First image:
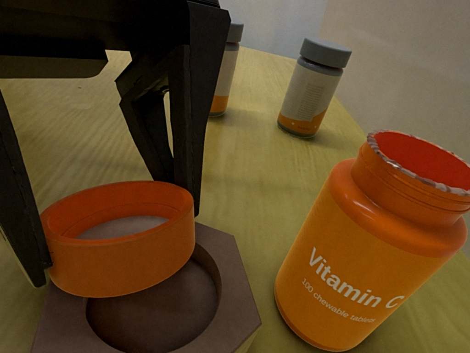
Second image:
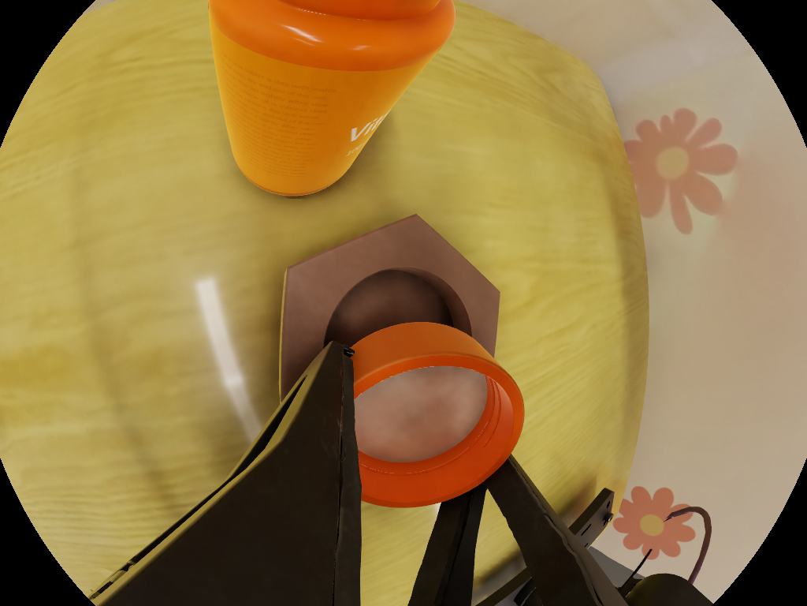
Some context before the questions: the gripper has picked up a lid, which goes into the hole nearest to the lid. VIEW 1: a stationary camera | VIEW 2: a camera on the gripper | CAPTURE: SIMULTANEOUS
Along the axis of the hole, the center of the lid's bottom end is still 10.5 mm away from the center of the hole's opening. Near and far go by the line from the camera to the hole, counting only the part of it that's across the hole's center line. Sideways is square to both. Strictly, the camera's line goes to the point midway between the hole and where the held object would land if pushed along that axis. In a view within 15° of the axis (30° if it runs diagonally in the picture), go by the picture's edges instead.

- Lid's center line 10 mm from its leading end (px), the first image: x=124, y=226
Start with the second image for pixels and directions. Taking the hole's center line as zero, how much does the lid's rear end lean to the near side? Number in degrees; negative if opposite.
4
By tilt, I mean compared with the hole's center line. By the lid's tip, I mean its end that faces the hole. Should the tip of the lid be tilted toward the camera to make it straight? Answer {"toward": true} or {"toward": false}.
{"toward": true}
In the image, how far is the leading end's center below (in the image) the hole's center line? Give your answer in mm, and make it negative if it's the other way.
12.4
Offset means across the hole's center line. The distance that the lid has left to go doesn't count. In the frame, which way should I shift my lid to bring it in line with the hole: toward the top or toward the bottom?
top
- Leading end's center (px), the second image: x=412, y=402
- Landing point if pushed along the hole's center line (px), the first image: x=128, y=267
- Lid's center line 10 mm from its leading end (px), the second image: x=419, y=425
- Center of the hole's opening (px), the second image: x=405, y=350
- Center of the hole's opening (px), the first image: x=157, y=282
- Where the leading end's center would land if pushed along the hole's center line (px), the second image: x=397, y=391
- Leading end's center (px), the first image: x=128, y=250
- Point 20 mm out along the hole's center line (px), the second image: x=439, y=364
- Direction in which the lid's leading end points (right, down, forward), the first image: [0.00, 0.94, 0.34]
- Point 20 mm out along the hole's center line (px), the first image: x=160, y=249
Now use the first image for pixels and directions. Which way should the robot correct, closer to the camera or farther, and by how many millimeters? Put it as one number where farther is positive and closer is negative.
-7.6 mm
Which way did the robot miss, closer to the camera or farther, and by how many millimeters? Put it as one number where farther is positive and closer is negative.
+7.6 mm
